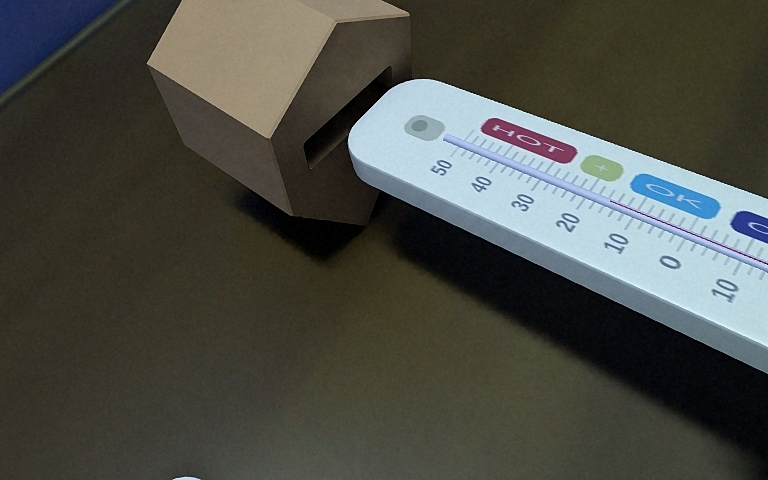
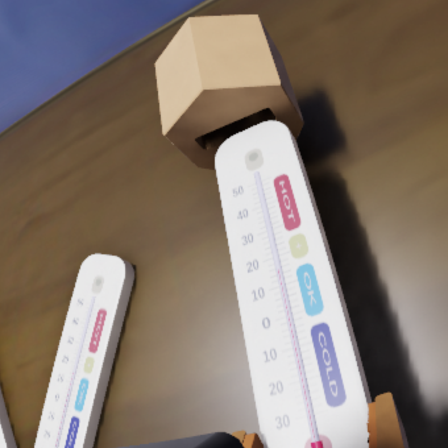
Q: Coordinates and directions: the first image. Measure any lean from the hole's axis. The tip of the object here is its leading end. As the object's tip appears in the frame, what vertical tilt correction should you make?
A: Tip tilted up

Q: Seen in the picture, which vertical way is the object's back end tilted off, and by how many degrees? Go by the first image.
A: Up, 6°

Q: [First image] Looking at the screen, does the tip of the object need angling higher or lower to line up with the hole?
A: Higher

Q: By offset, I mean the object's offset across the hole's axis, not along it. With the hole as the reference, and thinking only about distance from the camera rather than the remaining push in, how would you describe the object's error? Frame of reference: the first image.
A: Further from the camera than the target

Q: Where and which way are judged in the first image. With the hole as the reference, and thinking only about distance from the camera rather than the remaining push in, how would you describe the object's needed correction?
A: Closer to the camera

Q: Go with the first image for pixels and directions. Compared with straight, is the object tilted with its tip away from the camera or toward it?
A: It's tilted with its tip away from the camera.

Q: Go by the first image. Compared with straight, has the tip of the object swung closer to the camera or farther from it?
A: farther

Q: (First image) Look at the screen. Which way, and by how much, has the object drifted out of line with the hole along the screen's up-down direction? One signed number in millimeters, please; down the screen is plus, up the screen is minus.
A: -2 mm

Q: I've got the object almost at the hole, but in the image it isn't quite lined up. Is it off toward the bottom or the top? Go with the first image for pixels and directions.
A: top
